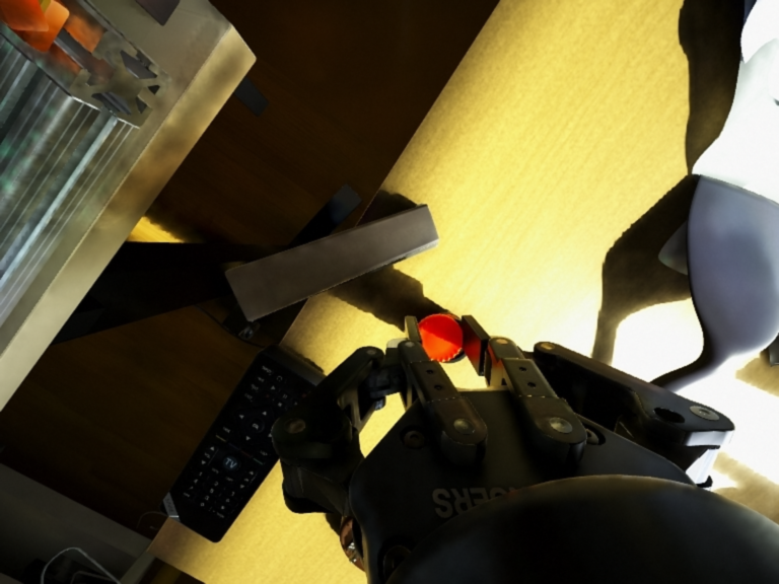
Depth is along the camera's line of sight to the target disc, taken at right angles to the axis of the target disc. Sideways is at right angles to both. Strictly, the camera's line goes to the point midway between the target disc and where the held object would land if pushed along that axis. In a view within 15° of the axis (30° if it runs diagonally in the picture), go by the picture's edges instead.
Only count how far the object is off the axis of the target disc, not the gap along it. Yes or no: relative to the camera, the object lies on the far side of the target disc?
No
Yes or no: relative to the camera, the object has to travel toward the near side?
No
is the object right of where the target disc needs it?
no
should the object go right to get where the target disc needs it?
yes
